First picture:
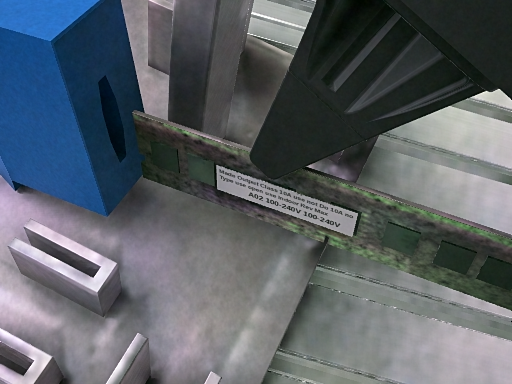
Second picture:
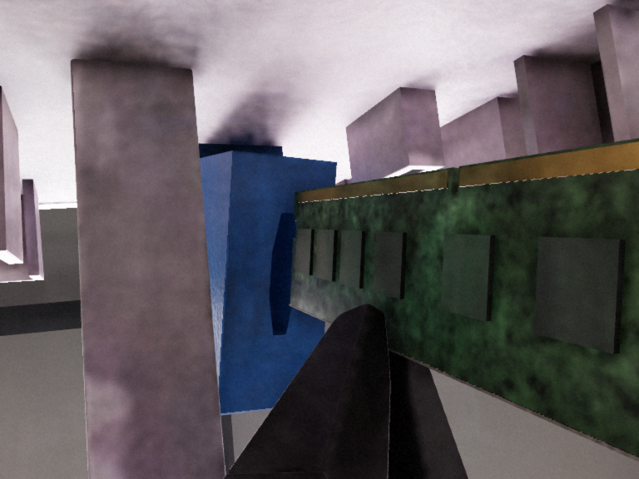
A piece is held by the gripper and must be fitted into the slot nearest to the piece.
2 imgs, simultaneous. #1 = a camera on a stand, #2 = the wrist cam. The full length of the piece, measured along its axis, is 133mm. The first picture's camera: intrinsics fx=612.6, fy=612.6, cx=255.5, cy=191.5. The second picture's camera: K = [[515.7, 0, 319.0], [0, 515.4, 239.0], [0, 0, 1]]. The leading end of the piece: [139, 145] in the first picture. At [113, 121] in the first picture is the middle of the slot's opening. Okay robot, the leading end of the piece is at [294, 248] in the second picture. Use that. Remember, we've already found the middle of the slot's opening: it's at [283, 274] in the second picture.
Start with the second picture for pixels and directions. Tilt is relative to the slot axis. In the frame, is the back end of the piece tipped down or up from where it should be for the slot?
up

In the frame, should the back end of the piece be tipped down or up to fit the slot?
down

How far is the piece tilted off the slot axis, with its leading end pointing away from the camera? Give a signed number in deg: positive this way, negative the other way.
3.0

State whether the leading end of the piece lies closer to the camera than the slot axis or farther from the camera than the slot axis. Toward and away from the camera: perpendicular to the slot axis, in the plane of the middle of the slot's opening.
closer
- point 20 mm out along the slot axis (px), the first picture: [163, 137]
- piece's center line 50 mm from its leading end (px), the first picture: [272, 191]
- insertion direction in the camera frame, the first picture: [-0.90, -0.30, 0.31]
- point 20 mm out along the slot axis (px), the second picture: [310, 286]
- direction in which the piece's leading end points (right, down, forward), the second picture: [-0.39, -0.03, 0.92]
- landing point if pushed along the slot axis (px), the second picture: [283, 245]
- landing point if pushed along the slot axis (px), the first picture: [119, 138]

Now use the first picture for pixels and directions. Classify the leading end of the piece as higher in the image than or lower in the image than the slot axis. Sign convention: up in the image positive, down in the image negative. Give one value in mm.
-5.1

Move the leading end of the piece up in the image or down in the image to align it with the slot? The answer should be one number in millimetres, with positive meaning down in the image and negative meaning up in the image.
-5.1
